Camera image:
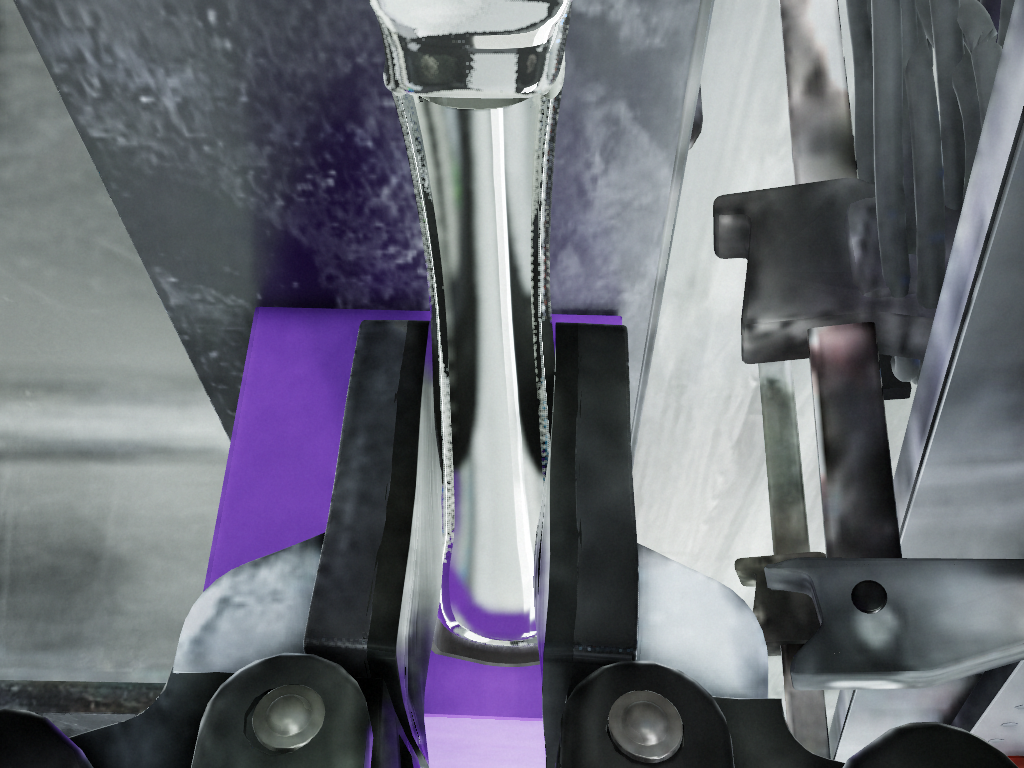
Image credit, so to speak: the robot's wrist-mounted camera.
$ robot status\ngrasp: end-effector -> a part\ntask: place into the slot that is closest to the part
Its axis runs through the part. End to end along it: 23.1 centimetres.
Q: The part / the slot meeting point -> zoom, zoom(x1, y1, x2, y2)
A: zoom(320, 358, 730, 768)
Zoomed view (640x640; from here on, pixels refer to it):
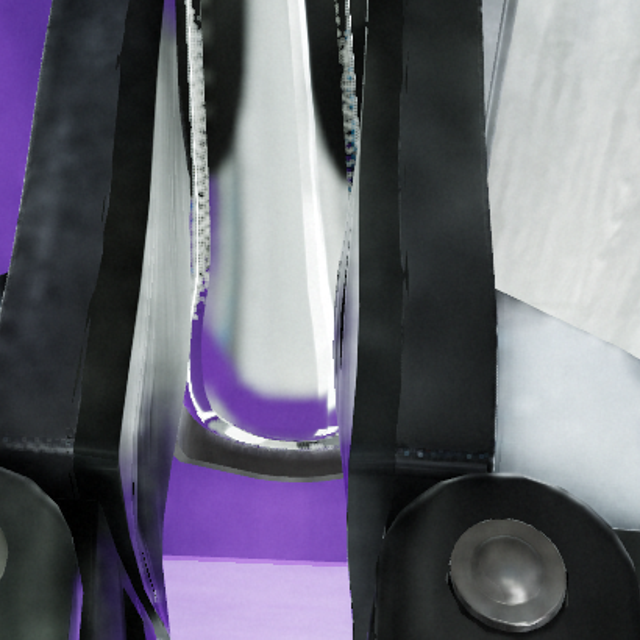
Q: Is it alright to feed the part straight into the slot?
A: Yes. It's lined up and straight, so slide it straight in.
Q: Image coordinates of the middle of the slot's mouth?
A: (293, 419)
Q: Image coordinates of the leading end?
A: (293, 413)
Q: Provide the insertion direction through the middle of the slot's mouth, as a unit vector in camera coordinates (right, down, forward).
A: [0.03, 0.49, 0.87]
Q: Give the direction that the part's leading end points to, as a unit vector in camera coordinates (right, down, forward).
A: [0.01, 0.52, 0.86]
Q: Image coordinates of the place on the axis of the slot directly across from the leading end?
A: (292, 412)
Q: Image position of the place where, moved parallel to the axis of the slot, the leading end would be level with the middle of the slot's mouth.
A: (294, 420)
